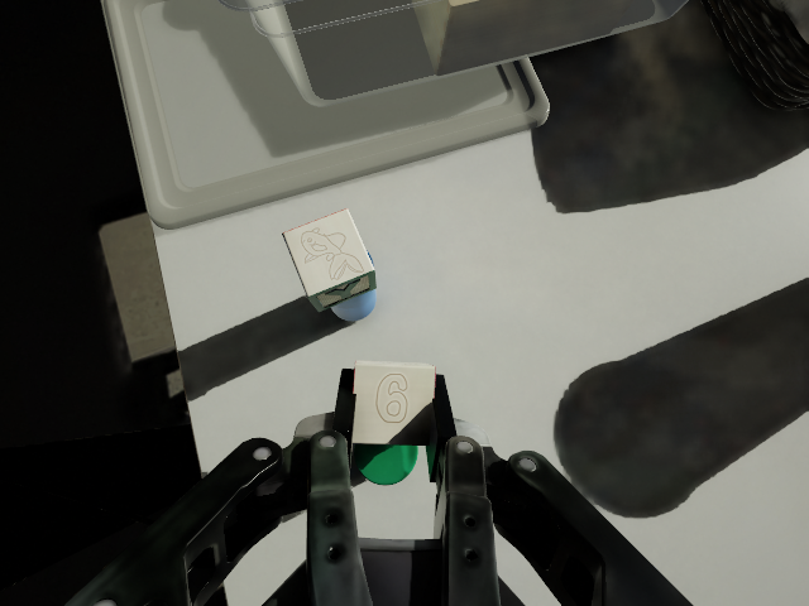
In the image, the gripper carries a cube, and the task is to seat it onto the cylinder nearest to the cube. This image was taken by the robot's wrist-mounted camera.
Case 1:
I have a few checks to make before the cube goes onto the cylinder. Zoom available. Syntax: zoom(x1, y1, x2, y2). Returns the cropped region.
zoom(260, 240, 540, 520)
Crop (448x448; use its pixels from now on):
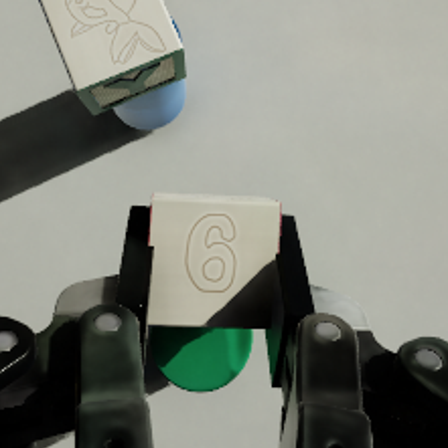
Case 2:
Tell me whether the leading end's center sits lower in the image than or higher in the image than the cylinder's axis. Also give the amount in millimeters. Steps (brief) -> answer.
Leading end at (205, 248), cylinder at (201, 336)
Gap along the axis ≈ 7.2 mm
Pushed straight on, it lands at (205, 249)
Its miss has a component of 87.5 px up in the image
Scale that way ≈ 3.69 px/mm
Offset = 87.5 / 3.69 = 23.7 mm
Answer: Higher, 23.7 mm
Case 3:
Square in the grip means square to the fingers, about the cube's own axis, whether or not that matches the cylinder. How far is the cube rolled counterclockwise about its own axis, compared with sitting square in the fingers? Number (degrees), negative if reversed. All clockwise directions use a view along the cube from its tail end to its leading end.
1
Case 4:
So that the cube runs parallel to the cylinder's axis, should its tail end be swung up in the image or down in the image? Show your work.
Leading end at (205, 248)
30 mm back along its center line: (213, 264)
If it were straight, that would be at (205, 246)
The difference has a component of 17.9 px down in the image
At about 4.43 px/mm, that's 17.9 / 4.43 = 4.0 mm
Its tail end leans asin(4.0 / 30) = 8° that way, so its leading end points up in the image
Answer: Up
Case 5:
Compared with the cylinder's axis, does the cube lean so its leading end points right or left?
Left
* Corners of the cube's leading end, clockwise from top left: (152, 192), (263, 196), (258, 305), (145, 301)
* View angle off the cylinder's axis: 6 deg
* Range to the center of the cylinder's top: 20.0 cm
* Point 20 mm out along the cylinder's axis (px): (200, 345)
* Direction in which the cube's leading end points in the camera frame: [-0.10, 0.09, 0.99]
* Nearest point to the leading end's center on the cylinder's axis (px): (201, 339)
